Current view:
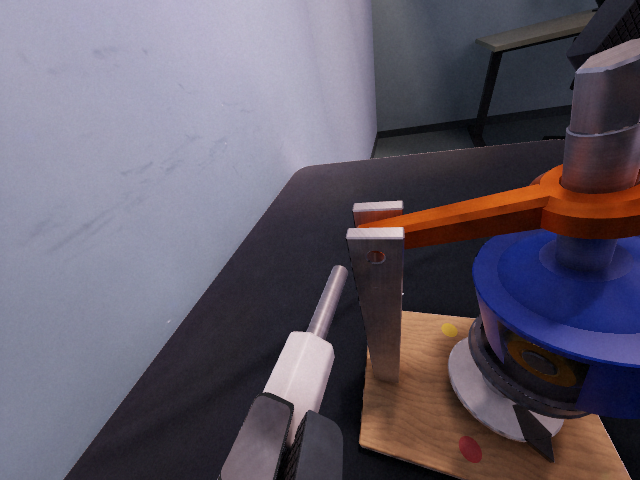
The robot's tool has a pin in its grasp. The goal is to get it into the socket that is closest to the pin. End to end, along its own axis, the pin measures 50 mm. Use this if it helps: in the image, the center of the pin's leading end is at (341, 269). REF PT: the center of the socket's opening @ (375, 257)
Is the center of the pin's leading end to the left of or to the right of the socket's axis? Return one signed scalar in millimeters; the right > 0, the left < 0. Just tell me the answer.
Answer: -11.7

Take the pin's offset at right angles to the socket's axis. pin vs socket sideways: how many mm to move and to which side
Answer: 11.7 mm, right

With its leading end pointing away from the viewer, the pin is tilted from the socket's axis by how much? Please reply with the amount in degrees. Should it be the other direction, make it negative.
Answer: +1.3

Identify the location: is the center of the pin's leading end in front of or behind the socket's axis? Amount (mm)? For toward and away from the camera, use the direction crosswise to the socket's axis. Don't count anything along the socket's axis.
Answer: behind, 2.4 mm

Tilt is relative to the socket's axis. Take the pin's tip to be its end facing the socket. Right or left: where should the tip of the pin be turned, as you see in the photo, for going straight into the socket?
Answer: left

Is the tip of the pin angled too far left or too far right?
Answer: Too far right

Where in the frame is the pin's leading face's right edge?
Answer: (348, 271)

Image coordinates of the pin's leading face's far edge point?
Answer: (340, 274)

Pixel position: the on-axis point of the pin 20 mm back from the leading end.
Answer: (322, 317)

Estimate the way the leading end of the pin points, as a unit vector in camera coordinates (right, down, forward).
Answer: [0.35, -0.65, 0.67]

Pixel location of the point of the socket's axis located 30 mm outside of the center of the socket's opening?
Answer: (367, 336)

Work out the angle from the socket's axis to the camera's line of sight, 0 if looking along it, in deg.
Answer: 48.3°

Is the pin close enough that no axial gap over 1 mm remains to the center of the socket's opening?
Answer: no

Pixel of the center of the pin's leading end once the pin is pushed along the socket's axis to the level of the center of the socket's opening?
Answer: (344, 255)

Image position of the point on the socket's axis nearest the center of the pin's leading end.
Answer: (373, 271)
